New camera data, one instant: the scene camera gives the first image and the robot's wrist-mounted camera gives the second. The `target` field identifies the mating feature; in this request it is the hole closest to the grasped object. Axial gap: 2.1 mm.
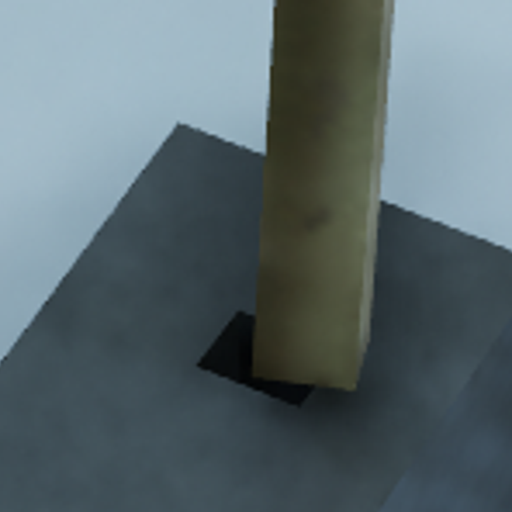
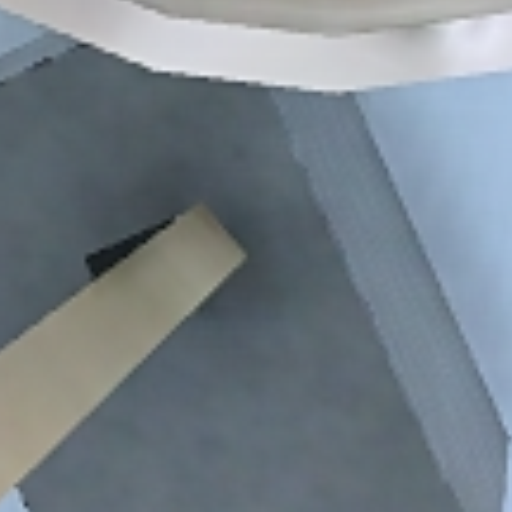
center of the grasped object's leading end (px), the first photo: [310, 359]
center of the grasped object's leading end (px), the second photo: [188, 262]
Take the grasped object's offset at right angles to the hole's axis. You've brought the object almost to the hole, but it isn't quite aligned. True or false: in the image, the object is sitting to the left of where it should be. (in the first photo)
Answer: False
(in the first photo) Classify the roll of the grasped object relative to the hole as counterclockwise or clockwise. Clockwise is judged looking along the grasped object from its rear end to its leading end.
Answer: counterclockwise
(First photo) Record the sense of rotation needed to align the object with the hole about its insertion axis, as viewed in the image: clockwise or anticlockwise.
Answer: clockwise
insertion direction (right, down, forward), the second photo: [0.24, -0.26, 0.94]
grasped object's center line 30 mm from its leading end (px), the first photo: [327, 89]
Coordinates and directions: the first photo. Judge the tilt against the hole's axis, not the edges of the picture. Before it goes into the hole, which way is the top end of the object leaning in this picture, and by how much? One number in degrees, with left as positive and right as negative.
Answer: -3°
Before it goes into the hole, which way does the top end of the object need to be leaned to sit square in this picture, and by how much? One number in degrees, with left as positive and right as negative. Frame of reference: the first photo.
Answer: 3°
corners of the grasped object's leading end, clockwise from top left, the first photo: [264, 326], [368, 341], [356, 393], [251, 377]
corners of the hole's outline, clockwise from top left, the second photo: [81, 258], [183, 213], [218, 287], [115, 331]
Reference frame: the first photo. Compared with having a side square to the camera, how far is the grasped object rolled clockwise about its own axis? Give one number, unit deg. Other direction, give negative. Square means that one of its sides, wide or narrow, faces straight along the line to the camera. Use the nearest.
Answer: 7
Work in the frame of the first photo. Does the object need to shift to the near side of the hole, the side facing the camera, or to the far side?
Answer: far
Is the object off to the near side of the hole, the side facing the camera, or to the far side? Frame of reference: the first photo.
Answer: near
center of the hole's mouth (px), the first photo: [268, 358]
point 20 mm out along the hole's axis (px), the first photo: [265, 193]
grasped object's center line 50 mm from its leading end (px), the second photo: [64, 369]
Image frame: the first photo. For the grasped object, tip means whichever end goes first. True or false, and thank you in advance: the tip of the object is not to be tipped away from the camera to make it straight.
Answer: False
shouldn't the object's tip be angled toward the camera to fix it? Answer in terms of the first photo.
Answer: no
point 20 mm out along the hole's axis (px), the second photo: [109, 331]
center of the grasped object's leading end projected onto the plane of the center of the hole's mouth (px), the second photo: [191, 256]
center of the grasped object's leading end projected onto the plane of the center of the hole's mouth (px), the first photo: [310, 376]
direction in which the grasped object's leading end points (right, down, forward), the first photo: [-0.02, 0.70, 0.71]
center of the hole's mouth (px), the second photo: [149, 272]
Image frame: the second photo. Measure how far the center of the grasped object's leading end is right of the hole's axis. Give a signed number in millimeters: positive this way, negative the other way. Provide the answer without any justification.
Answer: 3.6
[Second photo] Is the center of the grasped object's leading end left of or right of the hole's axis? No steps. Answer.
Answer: right
